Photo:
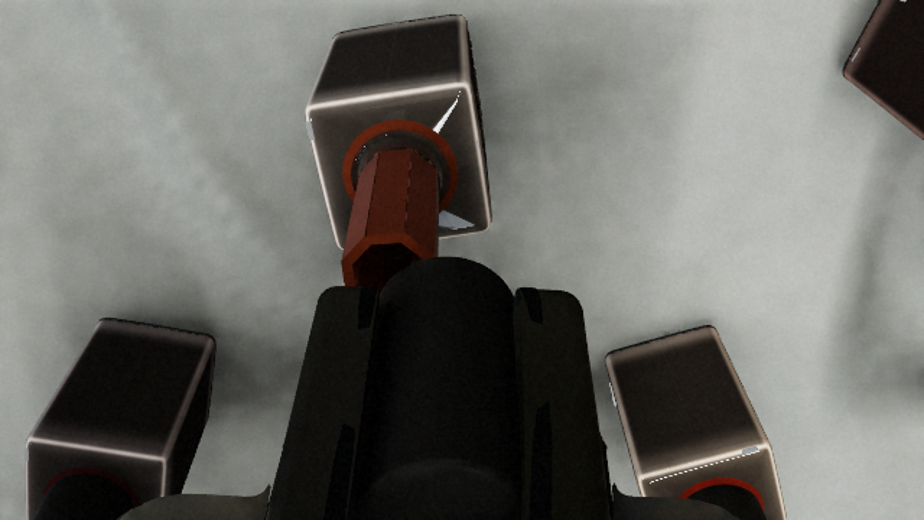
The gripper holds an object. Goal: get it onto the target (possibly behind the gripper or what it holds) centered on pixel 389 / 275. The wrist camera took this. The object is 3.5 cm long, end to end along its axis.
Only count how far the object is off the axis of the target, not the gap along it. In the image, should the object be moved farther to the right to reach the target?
No

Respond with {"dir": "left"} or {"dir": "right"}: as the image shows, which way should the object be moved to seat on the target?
{"dir": "left"}
